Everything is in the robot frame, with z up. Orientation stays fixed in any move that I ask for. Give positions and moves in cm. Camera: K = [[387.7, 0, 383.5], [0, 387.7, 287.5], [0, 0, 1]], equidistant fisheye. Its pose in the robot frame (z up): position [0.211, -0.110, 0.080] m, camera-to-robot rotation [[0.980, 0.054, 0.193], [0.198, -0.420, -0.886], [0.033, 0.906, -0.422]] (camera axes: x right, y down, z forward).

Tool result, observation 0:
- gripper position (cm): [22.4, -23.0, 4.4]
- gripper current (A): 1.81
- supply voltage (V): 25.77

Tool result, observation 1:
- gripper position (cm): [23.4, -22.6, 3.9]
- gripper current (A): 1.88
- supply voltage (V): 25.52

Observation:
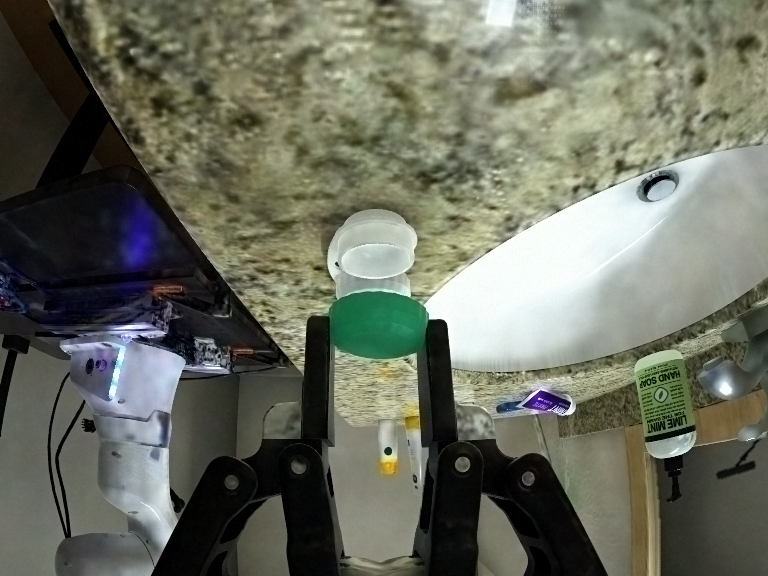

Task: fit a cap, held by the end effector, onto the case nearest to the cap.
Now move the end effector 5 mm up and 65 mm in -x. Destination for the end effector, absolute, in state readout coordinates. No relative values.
[16.9, -22.6, 4.4]

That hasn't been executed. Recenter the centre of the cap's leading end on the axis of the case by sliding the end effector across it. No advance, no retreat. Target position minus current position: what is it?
[0.0, -0.4, 0.0]

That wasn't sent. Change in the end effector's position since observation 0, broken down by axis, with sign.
[1.0, 0.4, -0.5]
